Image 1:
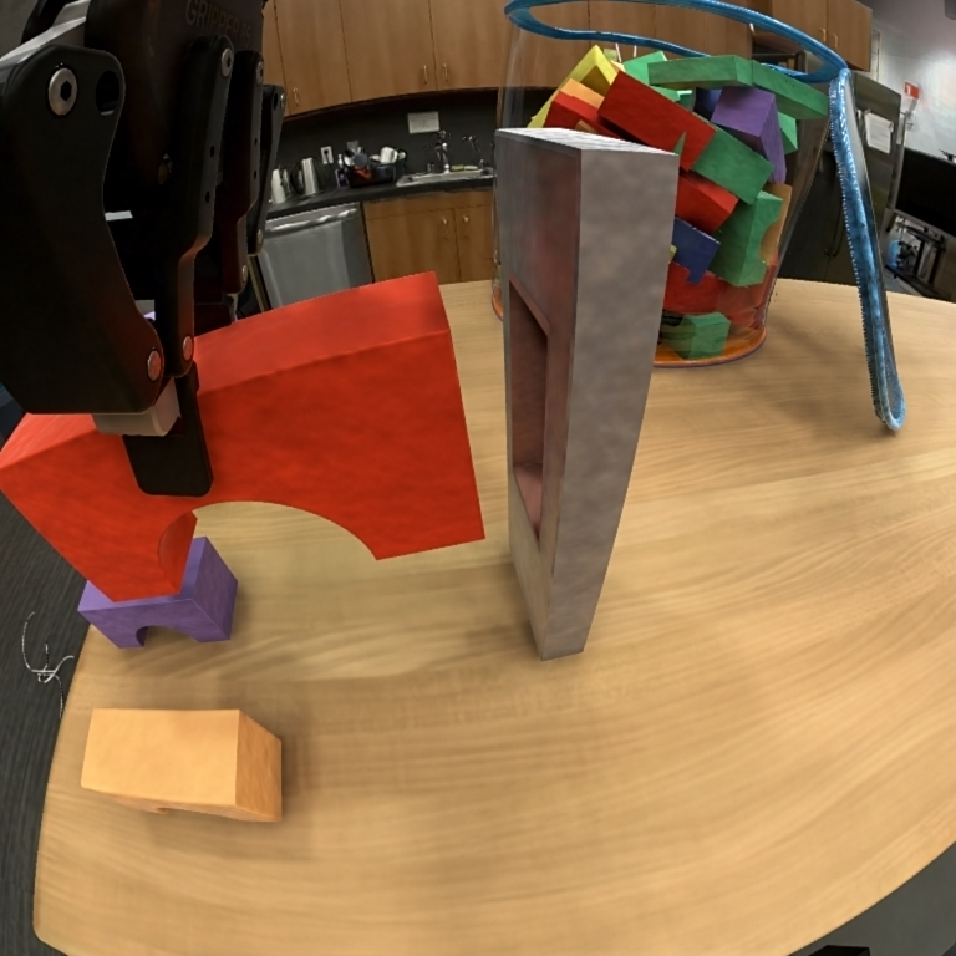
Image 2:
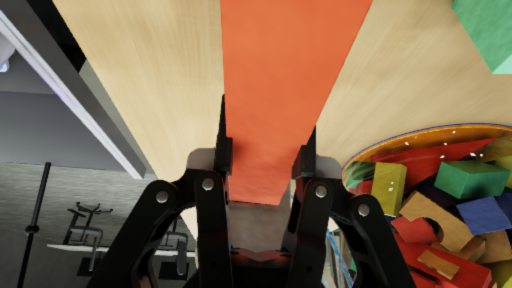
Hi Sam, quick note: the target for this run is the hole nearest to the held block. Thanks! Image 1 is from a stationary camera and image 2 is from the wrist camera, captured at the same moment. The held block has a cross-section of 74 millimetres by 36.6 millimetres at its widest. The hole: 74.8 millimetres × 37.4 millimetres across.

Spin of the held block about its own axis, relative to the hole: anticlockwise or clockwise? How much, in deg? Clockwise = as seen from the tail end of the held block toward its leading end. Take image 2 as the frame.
clockwise, 1°

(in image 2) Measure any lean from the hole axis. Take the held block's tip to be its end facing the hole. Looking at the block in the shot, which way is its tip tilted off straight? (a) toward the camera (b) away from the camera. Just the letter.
a

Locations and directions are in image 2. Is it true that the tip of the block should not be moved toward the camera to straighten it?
Yes

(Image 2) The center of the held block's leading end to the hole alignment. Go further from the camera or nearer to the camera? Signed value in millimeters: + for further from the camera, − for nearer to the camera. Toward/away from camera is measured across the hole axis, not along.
6
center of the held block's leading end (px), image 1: [461, 413]
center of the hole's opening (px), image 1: [526, 418]
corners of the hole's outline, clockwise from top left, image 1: [508, 278], [547, 336], [538, 543], [512, 467]
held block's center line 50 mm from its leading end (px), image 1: [295, 449]
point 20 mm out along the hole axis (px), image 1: [460, 428]
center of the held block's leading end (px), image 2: [257, 158]
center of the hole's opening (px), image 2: [257, 162]
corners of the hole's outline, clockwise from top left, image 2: [240, 125], [278, 129], [277, 205], [231, 201]
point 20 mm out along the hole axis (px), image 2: [259, 151]
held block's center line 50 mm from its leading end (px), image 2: [264, 121]
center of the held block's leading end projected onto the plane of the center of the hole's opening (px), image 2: [256, 168]
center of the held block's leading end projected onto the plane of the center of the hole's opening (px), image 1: [526, 403]

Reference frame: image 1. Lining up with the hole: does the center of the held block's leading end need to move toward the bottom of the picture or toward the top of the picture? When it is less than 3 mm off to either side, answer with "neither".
down

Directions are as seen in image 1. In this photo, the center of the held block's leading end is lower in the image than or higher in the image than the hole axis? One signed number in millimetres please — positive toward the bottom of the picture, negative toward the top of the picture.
-4
